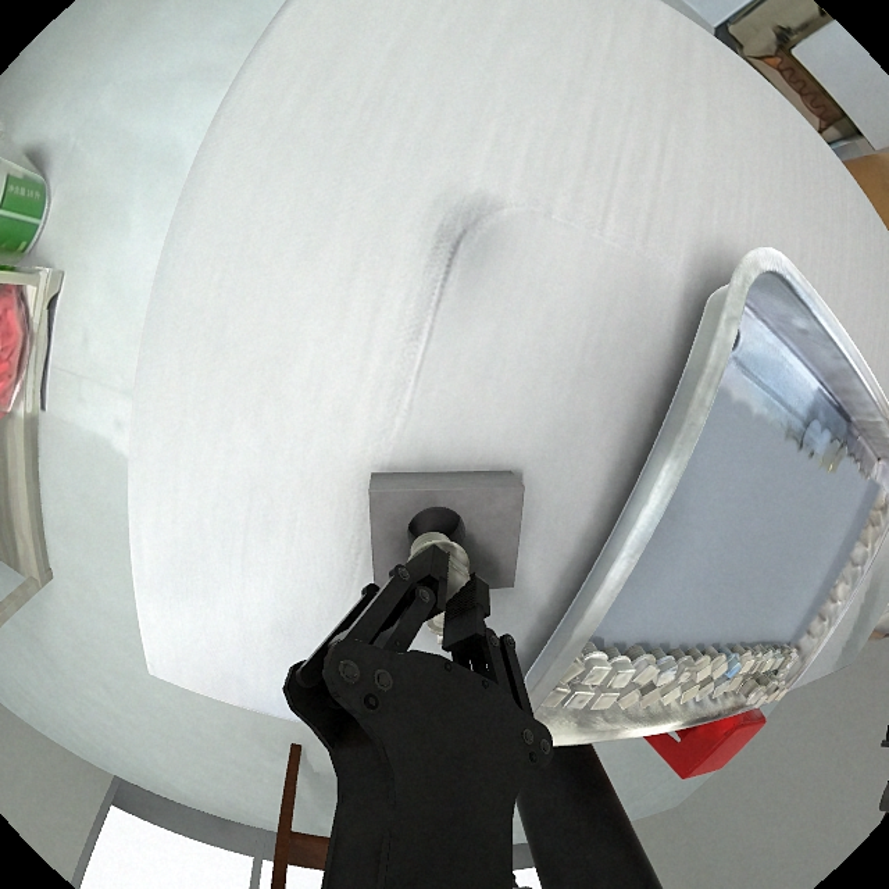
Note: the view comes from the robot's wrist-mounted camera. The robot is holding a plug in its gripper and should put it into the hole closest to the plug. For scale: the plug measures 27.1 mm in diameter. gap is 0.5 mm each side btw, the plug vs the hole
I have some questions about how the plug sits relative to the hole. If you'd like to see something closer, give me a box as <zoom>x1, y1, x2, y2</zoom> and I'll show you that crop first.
<zoom>360, 480, 500, 620</zoom>
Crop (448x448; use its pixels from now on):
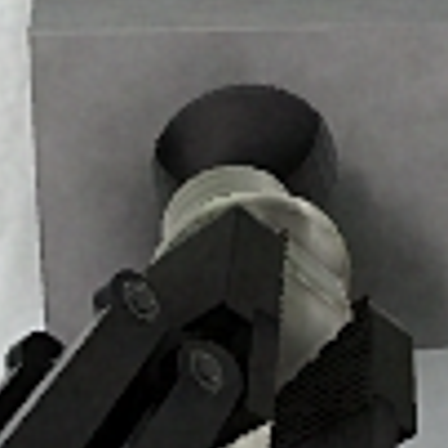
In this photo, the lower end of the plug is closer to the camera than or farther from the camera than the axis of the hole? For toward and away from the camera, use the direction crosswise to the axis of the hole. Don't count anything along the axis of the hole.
Farther
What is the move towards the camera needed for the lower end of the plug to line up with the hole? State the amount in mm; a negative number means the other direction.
3.8
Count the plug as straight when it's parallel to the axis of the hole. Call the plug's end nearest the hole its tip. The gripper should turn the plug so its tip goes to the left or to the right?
So the tip goes to the right.
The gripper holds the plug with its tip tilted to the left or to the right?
The tip is tilted to the left.
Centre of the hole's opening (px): (245, 170)
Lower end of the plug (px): (228, 222)
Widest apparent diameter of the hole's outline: 189 px
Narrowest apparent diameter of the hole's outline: 166 px
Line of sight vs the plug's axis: 31.0 deg
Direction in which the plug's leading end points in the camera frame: [-0.20, -0.25, 0.95]
